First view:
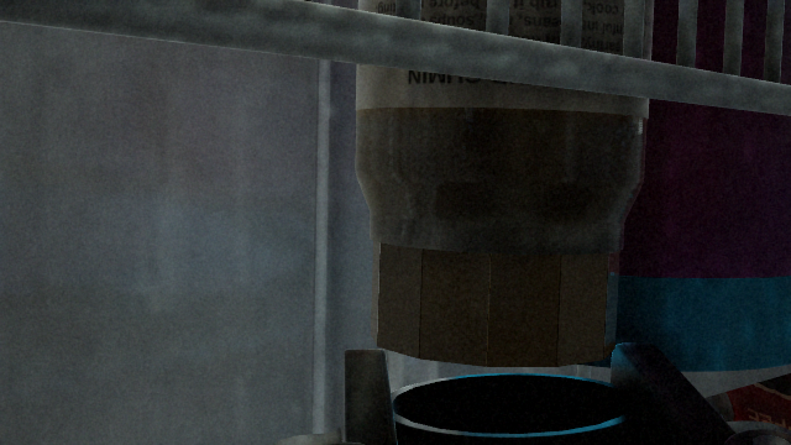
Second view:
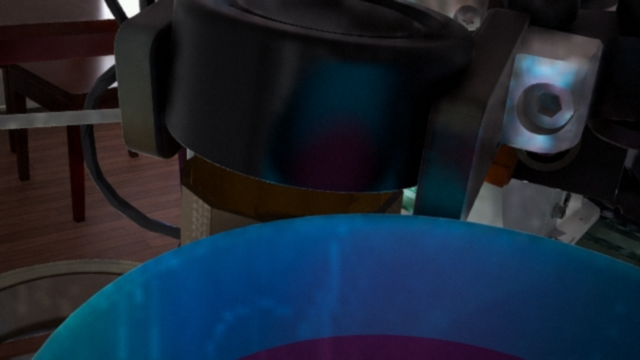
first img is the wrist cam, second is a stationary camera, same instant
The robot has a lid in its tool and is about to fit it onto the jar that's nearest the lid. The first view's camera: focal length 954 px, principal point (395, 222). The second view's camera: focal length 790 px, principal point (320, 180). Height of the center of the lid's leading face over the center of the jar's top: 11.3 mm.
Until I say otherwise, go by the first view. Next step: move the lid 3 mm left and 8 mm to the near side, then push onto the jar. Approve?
Not yet. Tilt the lid's rear end 4.2° left, pivoting on its leading end. Then make that move, and push it straight on.
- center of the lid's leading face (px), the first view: (509, 400)
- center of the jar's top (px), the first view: (491, 342)
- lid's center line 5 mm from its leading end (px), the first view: (510, 430)
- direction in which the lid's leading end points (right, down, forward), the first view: [-0.04, -1.00, -0.06]
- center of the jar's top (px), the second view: (293, 175)
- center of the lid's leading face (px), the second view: (308, 132)
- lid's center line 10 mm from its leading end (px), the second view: (318, 70)
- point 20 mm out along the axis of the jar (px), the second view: (302, 61)
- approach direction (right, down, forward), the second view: [-0.08, 0.91, 0.40]
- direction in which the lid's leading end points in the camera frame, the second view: [-0.16, 0.91, 0.40]
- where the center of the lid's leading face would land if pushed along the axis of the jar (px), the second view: (303, 198)
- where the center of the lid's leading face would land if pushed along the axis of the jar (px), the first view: (512, 333)
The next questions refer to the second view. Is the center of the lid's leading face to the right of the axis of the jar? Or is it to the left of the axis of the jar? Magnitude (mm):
2 mm right
